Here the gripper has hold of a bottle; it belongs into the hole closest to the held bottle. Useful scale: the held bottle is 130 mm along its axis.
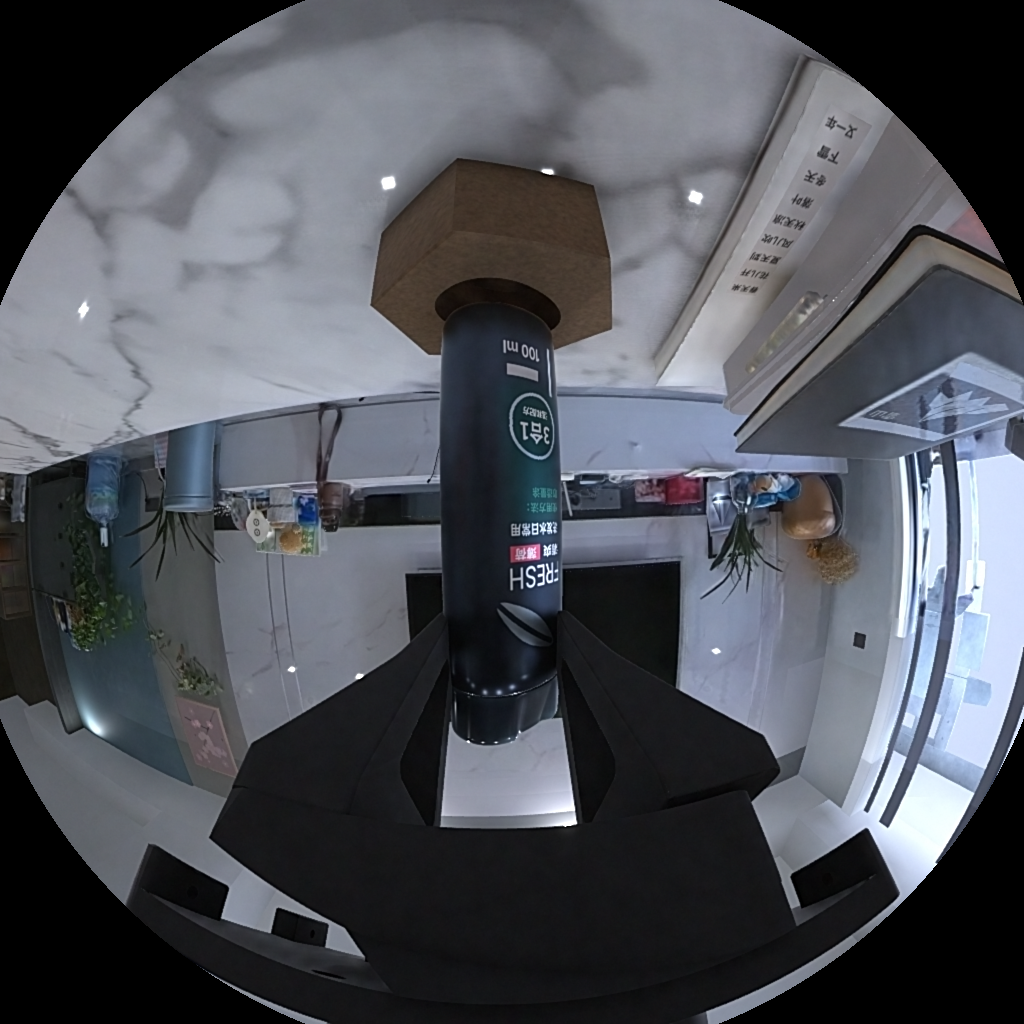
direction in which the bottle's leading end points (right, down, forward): [-0.02, -1.00, 0.01]
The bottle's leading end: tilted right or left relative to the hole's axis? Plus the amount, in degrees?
1° right
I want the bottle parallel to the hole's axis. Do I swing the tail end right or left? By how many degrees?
1° right
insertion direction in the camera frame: [-0.04, -1.00, 0.03]
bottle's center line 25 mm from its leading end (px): (500, 394)
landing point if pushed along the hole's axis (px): (499, 318)
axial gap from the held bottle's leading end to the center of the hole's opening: 1.9 mm
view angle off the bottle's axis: 61°
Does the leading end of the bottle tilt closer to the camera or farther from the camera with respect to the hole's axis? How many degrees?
1° closer
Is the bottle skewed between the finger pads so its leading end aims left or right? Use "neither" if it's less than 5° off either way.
neither
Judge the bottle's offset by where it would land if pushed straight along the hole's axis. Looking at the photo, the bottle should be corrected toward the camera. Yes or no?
Yes
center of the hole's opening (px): (500, 313)
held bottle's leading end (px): (499, 323)
